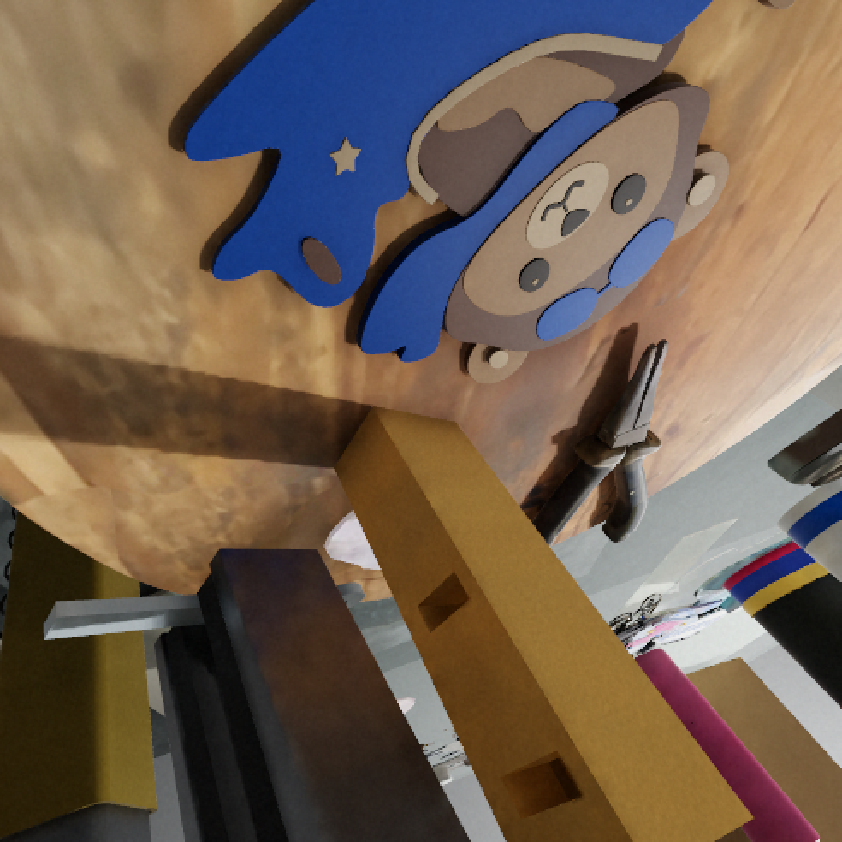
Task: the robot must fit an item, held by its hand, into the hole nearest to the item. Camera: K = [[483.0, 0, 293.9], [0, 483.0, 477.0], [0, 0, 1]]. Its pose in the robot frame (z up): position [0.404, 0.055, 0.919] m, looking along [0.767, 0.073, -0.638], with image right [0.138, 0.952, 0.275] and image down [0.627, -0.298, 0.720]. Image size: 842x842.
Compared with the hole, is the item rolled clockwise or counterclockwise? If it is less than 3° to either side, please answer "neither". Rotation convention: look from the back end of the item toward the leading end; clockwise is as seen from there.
clockwise
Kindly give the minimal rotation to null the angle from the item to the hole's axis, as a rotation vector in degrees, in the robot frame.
[5, -3, 7]
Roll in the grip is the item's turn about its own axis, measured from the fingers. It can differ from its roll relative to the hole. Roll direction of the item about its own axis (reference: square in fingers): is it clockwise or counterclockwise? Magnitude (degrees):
clockwise, 6°
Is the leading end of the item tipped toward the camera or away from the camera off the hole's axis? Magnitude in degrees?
away, 9°
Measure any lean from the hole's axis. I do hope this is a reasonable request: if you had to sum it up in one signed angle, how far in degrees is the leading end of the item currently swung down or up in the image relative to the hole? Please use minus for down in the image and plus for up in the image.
+2°
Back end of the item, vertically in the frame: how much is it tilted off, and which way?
2°, down
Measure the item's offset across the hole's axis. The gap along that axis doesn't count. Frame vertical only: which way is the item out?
Toward the top
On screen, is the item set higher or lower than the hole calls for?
higher
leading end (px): [357, 597]
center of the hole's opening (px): [441, 602]
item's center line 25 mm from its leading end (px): [270, 604]
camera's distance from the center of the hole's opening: 13.6 cm
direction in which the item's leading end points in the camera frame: [0.79, 0.10, 0.60]
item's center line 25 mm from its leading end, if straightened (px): [260, 601]
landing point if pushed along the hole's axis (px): [439, 594]
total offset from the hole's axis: 2.3 mm
